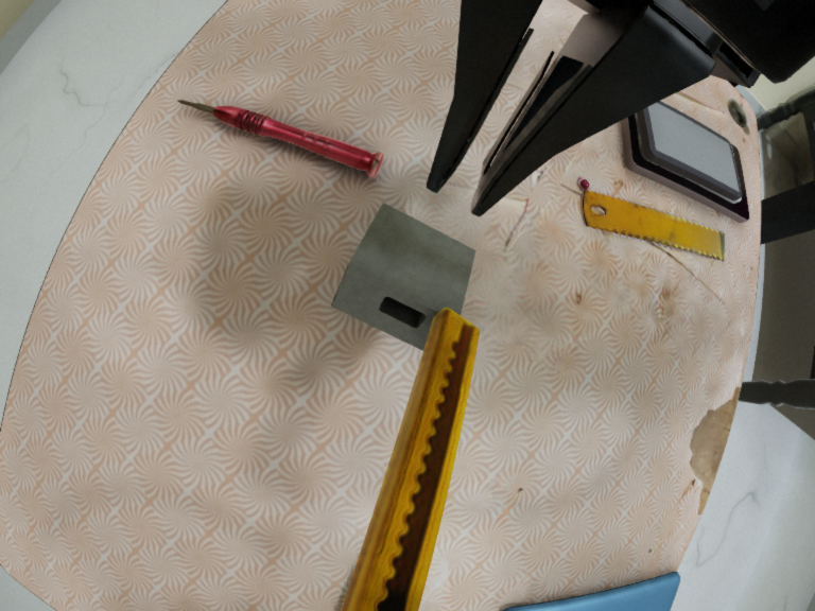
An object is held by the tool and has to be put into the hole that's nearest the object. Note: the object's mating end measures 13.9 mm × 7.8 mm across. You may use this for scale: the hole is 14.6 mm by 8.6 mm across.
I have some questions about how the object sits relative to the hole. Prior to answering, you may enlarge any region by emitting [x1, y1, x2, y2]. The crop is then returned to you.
[340, 260, 610, 530]
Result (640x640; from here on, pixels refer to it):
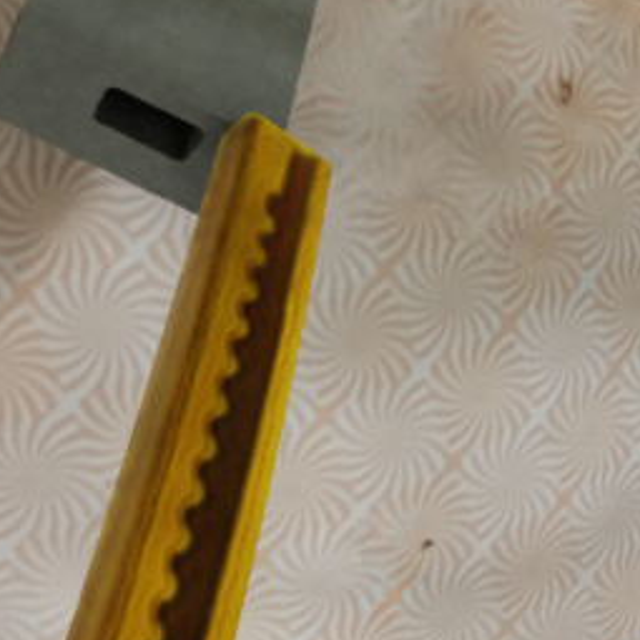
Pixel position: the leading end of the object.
(277, 149)
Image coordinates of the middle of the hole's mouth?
(147, 125)
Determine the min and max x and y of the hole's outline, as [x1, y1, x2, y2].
[89, 83, 208, 164]
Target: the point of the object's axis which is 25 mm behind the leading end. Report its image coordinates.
(240, 302)
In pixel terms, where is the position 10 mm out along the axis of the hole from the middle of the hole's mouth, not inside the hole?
(126, 181)
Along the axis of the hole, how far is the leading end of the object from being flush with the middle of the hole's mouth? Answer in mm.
1.5 mm
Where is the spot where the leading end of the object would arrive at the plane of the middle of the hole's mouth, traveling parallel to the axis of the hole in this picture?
(280, 140)
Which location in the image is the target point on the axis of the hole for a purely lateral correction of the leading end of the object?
(144, 133)
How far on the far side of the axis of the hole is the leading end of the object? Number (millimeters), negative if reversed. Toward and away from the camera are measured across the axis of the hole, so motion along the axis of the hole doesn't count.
-5.3
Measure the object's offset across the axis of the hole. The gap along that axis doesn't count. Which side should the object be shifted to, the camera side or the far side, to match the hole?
The far side, 5.3 mm.
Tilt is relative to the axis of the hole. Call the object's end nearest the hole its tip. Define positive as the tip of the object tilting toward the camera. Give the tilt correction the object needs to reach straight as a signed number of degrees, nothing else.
5
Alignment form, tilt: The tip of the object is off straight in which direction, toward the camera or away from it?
The tip is off straight by 5° away from the camera.
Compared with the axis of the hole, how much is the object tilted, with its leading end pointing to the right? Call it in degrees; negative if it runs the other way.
0
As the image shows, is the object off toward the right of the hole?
Yes
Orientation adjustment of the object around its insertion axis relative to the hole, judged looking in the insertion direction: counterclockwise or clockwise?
counterclockwise
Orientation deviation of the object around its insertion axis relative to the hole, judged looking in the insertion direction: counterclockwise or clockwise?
clockwise
